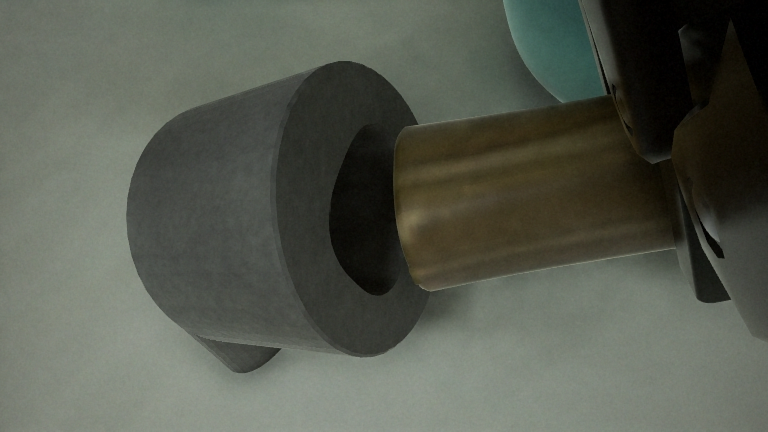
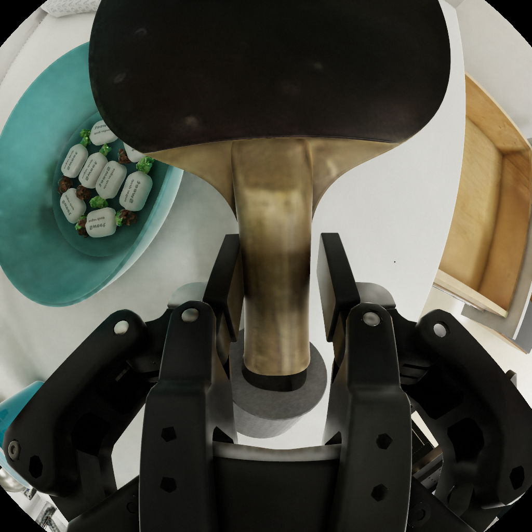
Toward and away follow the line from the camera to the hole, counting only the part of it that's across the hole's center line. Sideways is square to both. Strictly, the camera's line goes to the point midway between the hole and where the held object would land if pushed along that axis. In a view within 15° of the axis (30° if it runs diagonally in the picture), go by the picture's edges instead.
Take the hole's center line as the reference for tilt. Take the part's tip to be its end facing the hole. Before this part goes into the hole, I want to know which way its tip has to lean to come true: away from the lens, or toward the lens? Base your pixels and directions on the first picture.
Away from the lens
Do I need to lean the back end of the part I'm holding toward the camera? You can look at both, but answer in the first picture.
Yes.
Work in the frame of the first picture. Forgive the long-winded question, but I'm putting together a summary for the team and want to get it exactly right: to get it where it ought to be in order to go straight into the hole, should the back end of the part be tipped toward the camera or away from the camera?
Toward
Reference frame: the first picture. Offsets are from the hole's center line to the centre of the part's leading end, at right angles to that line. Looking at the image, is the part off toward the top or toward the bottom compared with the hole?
It's off toward the bottom of the image.
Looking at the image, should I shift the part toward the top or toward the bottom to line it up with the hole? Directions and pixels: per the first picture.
Shift it toward the top of the image.
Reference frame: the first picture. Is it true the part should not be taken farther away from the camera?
Yes
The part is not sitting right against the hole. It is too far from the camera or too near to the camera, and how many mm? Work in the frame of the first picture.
Too far from the camera, by 2 mm.
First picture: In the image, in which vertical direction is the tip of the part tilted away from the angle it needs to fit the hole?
Down
